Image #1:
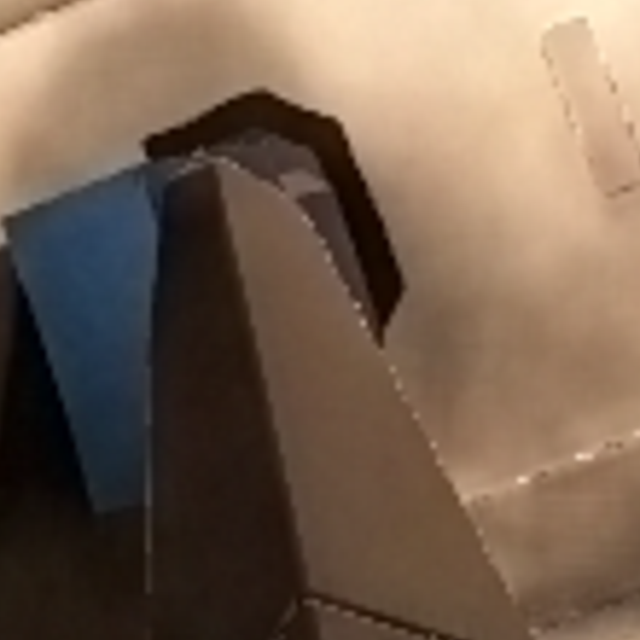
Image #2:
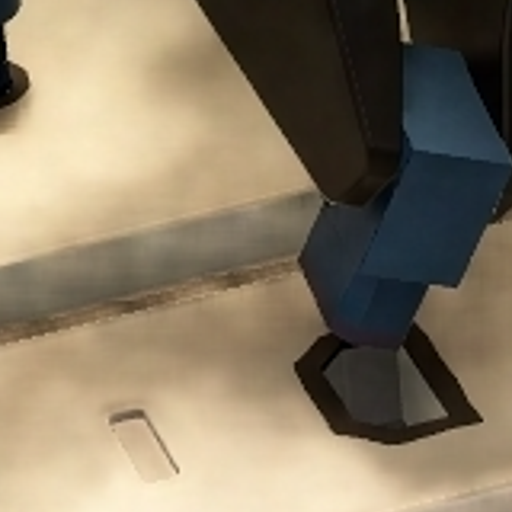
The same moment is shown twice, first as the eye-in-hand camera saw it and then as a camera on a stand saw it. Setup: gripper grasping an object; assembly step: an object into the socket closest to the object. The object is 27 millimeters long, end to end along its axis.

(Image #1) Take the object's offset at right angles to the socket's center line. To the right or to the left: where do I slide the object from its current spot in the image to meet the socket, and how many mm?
To the left, 3 mm

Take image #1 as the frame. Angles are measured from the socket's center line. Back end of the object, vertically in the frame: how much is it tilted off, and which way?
2°, down

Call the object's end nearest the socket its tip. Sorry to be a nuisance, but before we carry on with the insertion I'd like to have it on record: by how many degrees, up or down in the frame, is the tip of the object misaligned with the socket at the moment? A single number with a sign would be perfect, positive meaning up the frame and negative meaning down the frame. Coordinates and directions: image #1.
+2°

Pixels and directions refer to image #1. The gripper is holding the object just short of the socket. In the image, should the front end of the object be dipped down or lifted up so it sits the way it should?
down

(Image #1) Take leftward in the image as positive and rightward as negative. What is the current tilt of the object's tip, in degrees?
-25°

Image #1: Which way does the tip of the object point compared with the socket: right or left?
Right

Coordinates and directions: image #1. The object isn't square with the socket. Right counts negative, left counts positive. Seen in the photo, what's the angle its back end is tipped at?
25°

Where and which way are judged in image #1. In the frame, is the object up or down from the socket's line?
It's down from the line in the frame.

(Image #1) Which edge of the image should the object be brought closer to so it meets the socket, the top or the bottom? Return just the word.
top
